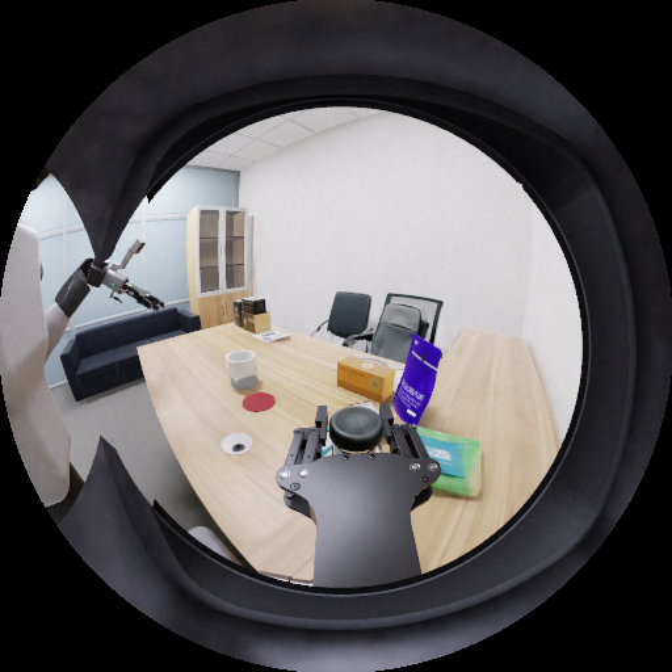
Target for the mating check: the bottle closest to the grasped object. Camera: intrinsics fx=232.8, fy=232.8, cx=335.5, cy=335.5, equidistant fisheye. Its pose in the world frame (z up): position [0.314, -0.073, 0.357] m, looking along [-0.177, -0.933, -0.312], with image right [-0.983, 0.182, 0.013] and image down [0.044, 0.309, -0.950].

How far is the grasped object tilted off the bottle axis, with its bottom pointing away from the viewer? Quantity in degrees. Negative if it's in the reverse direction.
2
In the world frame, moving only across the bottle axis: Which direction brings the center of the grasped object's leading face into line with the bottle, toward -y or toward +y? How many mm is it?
1.3 mm -y
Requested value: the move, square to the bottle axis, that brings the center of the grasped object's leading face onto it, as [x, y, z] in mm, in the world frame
[-0.8, -1.3, 0.0]
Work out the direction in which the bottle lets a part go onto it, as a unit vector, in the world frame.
[0.00, 0.00, -1.00]
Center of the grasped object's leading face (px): [355, 432]
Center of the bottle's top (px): [355, 439]
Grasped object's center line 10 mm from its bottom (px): [356, 423]
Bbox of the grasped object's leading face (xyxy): [328, 416, 382, 452]
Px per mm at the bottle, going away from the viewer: 0.8
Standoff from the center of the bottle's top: 8.5 mm
